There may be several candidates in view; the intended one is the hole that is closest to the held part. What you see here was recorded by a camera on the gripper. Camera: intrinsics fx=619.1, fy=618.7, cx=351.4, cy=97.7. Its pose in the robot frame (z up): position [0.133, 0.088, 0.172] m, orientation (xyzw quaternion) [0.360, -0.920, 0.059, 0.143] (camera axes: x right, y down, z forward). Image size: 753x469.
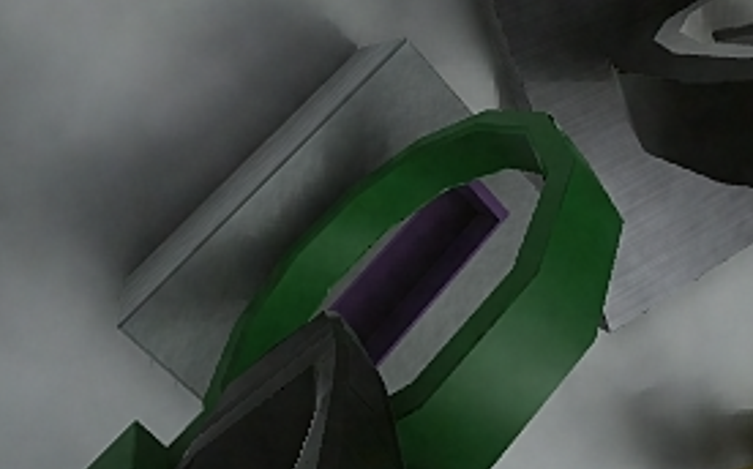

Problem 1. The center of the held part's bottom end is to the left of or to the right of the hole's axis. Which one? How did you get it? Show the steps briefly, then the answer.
Leading end at (336, 237), hole at (397, 288)
Gap along the axis ≈ 3.3 mm
Pushed straight in, it lands at (332, 234)
Its miss has a component of 66.1 px to the left
Scale that way ≈ 4.07 px/mm
Offset = 66.1 / 4.07 = 16.2 mm
Answer: Left

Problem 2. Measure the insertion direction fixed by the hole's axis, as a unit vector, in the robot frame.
[0.00, 0.00, -1.00]

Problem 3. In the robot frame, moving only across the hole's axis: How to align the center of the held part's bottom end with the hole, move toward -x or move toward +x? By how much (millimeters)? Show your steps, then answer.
Move to the right ≈ 16.3 mm, along [-0.74, -0.68, 0.00]
Move toward the bottom of the picture ≈ 13.9 mm, along [-0.68, 0.74, 0.00]
x: 16.3 × -0.74 + 13.9 × -0.68 = -21.5 mm
Answer: 21.5 mm -x

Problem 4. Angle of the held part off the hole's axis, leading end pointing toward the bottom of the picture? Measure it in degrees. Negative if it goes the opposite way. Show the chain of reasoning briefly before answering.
Leading end at (336, 237)
50 mm back along its center line: (427, 307)
If it were straight, that would be at (431, 308)
The difference has a component of 1.0 px toward the top of the picture
At about 6.8 px/mm, that's 1.0 / 6.8 = 0.1 mm
Its tail end leans asin(0.1 / 50) = 0° that way
Answer: 0

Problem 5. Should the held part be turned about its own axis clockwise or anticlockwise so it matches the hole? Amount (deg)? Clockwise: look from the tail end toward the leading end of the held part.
2° anticlockwise

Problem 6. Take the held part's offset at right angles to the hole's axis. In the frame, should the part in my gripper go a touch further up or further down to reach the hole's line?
down

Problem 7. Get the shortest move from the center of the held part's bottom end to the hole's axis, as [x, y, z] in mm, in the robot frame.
[-21.4, -0.8, 0.0]
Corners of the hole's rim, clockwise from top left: (456, 171), (500, 220), (334, 412), (282, 364)
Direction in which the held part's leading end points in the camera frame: [-0.29, 0.01, 0.96]
